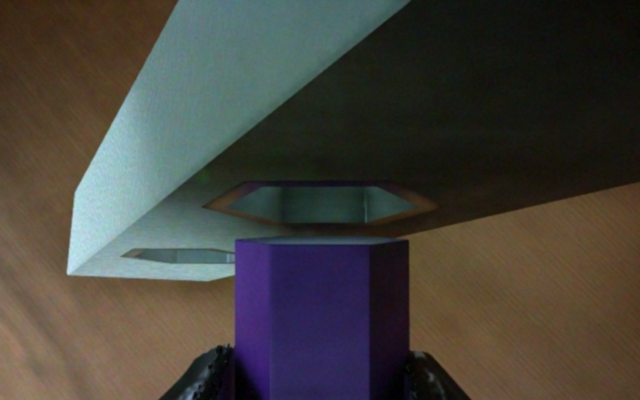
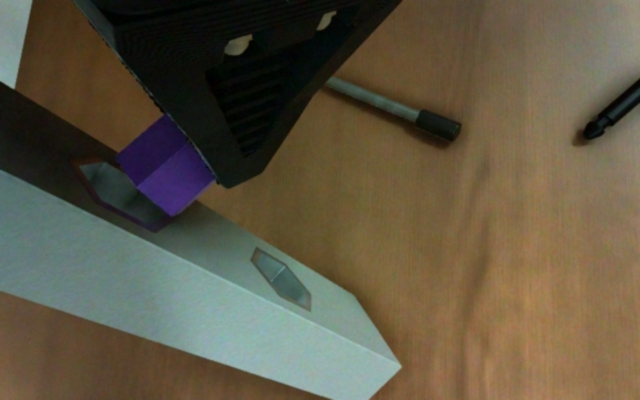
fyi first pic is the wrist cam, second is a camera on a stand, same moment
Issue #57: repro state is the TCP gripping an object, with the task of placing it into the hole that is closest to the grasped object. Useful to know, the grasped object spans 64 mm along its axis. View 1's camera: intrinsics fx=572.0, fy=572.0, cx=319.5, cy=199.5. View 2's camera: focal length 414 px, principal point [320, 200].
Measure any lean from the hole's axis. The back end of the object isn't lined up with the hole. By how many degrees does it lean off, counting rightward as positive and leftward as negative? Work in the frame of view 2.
+8°
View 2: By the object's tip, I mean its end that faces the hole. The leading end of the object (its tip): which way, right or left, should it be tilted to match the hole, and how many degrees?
Right, 8°
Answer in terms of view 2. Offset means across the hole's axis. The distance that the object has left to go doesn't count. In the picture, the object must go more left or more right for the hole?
More left
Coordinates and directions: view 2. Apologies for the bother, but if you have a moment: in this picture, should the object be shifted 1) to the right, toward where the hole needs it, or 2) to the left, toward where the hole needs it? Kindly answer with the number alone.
2
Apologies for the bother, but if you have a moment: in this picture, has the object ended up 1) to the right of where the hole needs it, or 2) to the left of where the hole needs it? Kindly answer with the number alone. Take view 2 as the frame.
1
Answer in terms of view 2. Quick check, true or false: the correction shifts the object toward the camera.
True
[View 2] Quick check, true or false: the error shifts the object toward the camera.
False
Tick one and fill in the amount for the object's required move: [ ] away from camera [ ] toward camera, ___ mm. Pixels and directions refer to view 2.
Toward camera, 4.6 mm
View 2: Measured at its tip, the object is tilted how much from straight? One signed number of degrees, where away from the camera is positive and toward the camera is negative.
-9°
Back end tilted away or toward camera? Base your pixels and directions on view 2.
away
